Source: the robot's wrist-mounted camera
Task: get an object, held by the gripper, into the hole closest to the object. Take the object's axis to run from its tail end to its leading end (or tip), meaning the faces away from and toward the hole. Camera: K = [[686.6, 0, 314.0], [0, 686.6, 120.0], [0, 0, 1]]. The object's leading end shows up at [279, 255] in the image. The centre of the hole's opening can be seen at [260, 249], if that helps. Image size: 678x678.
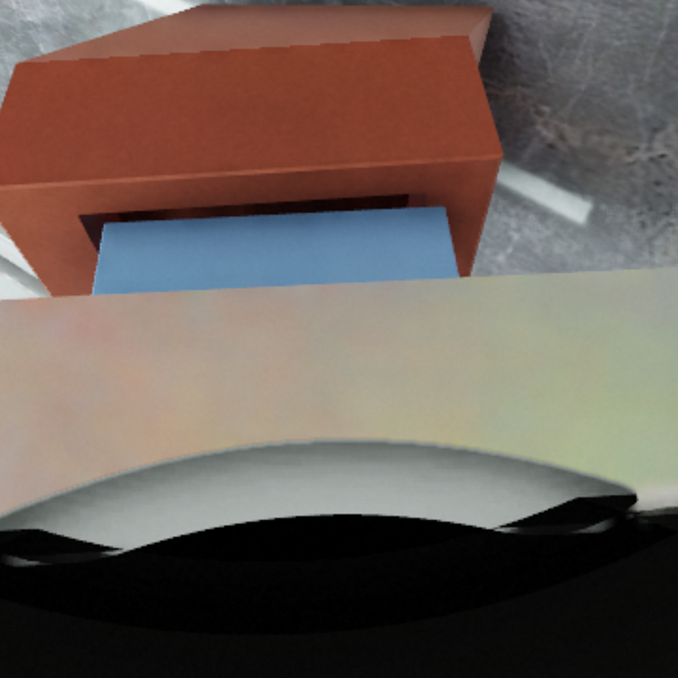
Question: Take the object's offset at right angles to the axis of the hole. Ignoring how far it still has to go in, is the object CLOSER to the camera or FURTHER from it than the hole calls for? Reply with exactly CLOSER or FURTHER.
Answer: FURTHER
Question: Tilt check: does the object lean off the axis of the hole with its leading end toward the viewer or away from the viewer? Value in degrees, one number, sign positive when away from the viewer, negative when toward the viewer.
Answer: -1
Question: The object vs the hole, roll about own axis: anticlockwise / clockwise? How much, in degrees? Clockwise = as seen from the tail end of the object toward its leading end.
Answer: clockwise, 1°
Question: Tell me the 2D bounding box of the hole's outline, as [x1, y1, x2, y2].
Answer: [77, 192, 427, 296]
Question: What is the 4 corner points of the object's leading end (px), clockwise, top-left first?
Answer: [103, 222], [445, 205], [426, 283], [138, 298]
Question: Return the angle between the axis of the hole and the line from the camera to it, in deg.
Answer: 59°
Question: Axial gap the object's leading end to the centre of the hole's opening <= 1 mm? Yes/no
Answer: yes
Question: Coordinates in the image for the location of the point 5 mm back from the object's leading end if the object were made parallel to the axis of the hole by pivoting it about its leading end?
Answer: [279, 277]
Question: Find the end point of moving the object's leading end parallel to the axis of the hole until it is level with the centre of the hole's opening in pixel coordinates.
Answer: [279, 253]
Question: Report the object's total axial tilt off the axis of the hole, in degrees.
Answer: 1°
